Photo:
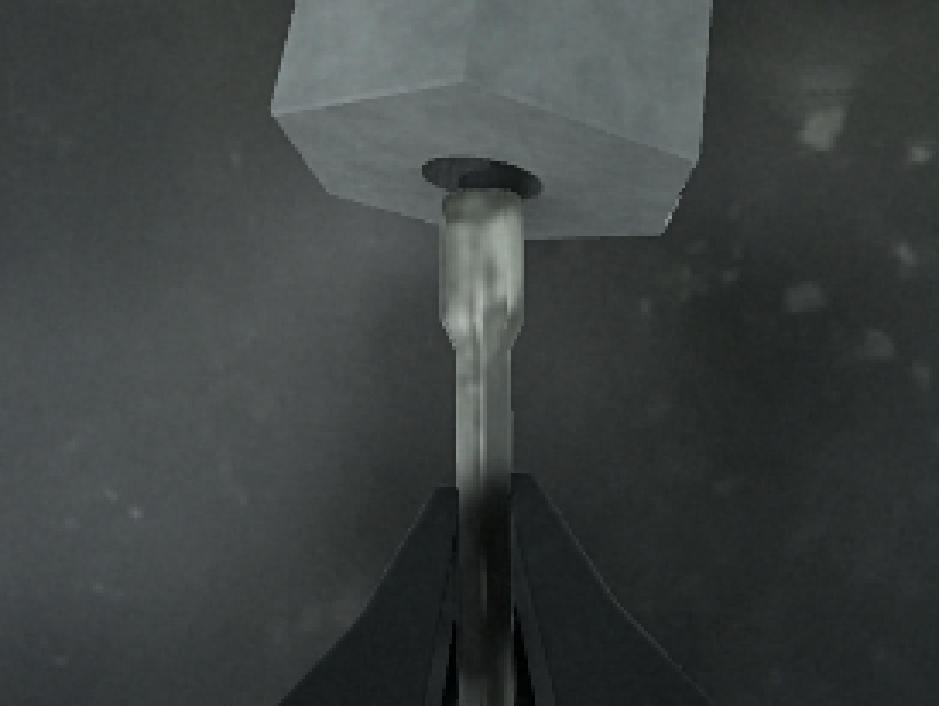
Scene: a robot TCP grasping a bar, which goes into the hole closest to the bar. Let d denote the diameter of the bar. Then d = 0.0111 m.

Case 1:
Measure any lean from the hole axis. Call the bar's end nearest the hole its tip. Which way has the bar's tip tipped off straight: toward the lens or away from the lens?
Toward the lens, by 10°.
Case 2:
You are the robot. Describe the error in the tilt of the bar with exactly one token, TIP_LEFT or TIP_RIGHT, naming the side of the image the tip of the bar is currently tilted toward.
TIP_LEFT
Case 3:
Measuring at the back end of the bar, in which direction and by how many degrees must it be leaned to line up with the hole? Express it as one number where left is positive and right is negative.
+10°
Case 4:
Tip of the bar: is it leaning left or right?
Left.
